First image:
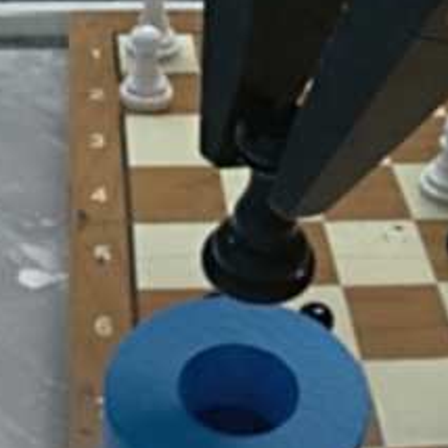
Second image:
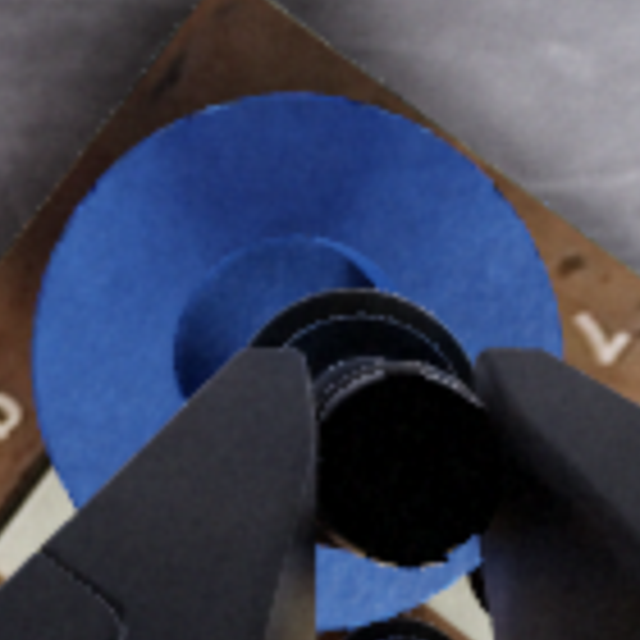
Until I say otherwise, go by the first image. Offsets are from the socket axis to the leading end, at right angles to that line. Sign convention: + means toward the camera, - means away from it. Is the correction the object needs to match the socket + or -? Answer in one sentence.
The correction is +.
